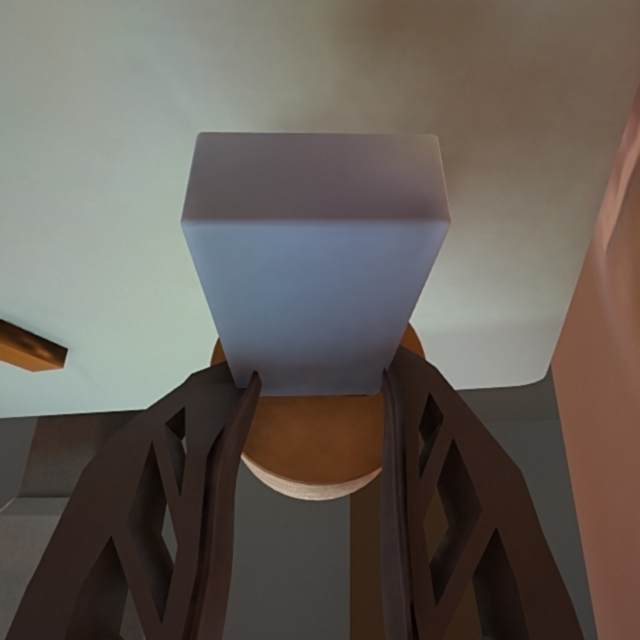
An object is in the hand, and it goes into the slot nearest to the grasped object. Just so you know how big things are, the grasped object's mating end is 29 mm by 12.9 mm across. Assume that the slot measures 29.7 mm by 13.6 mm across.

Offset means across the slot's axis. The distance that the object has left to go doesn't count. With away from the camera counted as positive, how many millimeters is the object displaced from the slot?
-8.3 mm
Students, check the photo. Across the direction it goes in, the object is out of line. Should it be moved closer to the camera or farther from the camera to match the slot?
Farther
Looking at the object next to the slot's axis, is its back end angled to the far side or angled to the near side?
Far side
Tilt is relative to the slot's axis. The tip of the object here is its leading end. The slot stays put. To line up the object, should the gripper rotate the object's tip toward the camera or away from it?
Rotate the tip 4° away from the camera.
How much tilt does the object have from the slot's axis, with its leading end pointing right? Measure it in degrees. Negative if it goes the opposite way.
0
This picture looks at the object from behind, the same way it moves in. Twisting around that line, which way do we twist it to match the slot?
Clockwise.
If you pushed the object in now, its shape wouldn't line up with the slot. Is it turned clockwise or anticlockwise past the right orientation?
It's turned anticlockwise past it.
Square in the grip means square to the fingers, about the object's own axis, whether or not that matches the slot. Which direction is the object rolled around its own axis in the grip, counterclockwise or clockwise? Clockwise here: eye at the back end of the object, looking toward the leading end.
Counterclockwise
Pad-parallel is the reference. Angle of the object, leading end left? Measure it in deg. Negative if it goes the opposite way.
1
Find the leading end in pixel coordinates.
[309, 370]
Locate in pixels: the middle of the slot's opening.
[319, 370]
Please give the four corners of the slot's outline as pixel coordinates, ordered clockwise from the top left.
[264, 344], [375, 347], [376, 397], [260, 393]
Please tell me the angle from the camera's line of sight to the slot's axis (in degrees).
19°
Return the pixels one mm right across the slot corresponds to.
3.8
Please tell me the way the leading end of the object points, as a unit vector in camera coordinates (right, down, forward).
[-0.03, 0.47, 0.88]
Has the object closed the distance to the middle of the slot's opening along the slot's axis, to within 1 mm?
No
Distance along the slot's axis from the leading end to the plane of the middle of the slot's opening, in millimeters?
23.9 mm
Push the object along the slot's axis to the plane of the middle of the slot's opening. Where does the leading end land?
[308, 400]
